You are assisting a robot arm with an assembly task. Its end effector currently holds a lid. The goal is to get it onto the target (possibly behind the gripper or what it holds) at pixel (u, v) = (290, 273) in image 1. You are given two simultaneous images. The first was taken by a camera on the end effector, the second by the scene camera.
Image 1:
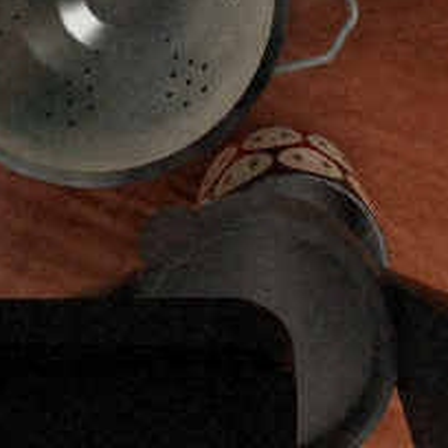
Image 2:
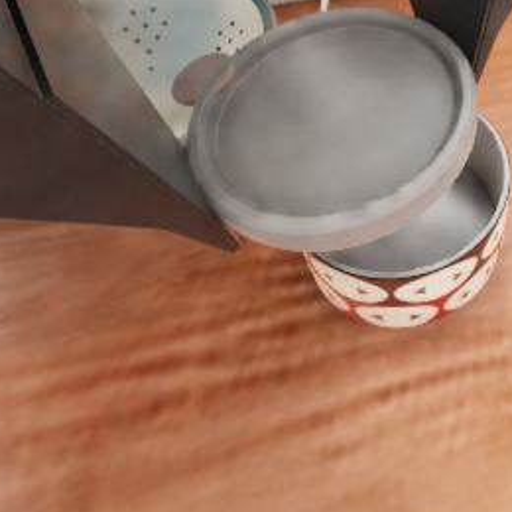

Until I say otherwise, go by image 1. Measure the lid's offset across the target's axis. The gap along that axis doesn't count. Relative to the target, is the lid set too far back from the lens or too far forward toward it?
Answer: Too far forward toward the lens, 8 mm.

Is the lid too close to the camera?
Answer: Yes.

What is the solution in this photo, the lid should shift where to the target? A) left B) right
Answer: B

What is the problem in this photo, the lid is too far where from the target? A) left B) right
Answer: A

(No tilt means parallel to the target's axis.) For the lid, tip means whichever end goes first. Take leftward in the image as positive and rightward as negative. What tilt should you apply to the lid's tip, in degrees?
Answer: 4°

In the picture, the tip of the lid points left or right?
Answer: right

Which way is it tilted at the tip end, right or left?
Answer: right
